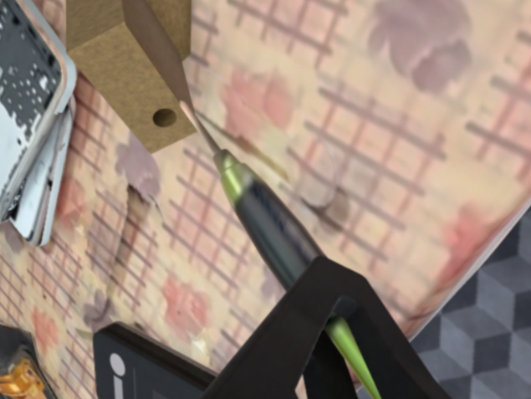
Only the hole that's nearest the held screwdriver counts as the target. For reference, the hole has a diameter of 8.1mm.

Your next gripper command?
Tilt the held screwdriver's rear end 18° to the left and 8° toward the viewer, pivoting on its leading end. Move the held screwdriver 6.3 mm to the left and 7.4 mm away from the viewer. Then slide it straight in.
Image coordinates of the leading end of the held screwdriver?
(180, 100)
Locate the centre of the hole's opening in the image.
(164, 118)
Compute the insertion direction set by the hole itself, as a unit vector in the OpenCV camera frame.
[-0.22, -0.73, 0.64]
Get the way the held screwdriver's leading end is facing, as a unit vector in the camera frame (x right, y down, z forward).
[-0.51, -0.72, 0.47]
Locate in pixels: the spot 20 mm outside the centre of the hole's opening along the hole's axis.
(172, 158)
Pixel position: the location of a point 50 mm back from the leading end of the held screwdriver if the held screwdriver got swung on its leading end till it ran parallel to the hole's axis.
(206, 214)
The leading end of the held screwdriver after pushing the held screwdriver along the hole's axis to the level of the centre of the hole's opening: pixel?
(179, 96)
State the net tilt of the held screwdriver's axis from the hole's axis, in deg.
20°
